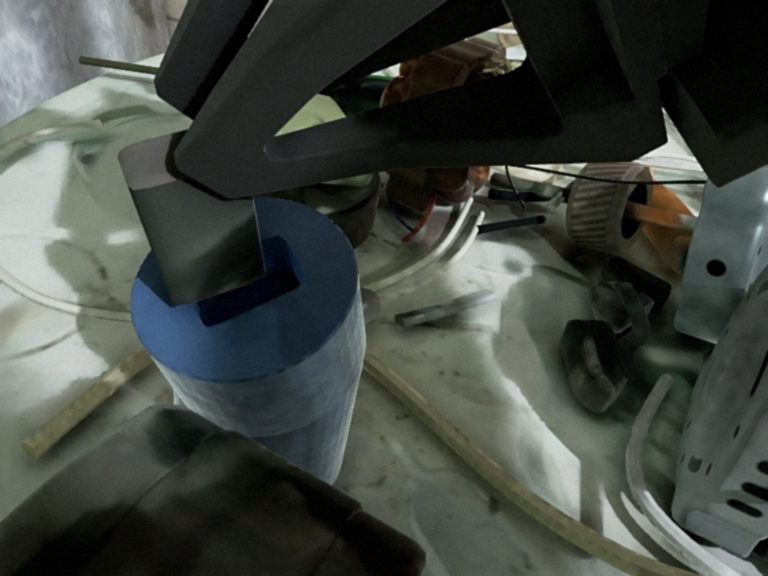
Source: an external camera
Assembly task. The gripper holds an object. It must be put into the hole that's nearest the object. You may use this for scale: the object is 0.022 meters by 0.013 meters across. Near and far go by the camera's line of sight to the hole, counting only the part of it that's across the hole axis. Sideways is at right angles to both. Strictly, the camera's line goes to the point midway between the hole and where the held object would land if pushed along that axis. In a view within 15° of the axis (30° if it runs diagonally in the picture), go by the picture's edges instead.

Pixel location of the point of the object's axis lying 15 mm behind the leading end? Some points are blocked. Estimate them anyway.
[202, 230]

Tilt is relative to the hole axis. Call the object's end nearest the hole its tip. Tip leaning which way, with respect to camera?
Toward the camera.

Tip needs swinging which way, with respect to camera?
Away from the camera.

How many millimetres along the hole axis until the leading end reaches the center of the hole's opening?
1.9 mm

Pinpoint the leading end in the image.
[214, 276]

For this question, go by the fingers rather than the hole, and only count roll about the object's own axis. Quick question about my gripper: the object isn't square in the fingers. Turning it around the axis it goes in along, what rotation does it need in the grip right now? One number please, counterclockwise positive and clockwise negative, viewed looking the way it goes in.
-10°

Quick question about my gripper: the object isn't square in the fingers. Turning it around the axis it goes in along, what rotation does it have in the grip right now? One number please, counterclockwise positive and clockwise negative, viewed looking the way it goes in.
10°

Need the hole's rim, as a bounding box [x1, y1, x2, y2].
[178, 232, 311, 331]

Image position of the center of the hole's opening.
[244, 279]

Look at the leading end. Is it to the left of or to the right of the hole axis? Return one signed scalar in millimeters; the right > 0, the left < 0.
-6.0

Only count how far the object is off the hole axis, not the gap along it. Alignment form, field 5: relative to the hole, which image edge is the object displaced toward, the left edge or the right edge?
Left edge

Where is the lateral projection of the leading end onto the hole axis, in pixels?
[242, 274]

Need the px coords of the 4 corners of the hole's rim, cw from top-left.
[178, 277], [280, 232], [311, 281], [204, 331]

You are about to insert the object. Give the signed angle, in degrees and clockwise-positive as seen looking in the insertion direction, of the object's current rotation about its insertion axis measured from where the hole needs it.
+3°

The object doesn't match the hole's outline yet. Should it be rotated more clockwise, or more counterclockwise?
It should be rotated more counterclockwise.

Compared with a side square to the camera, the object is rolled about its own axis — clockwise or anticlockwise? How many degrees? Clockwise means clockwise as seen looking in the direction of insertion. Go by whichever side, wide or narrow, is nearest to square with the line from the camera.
5° anticlockwise

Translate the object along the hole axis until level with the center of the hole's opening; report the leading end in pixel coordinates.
[217, 280]

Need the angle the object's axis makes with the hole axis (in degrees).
6

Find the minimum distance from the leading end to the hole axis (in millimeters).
6.5
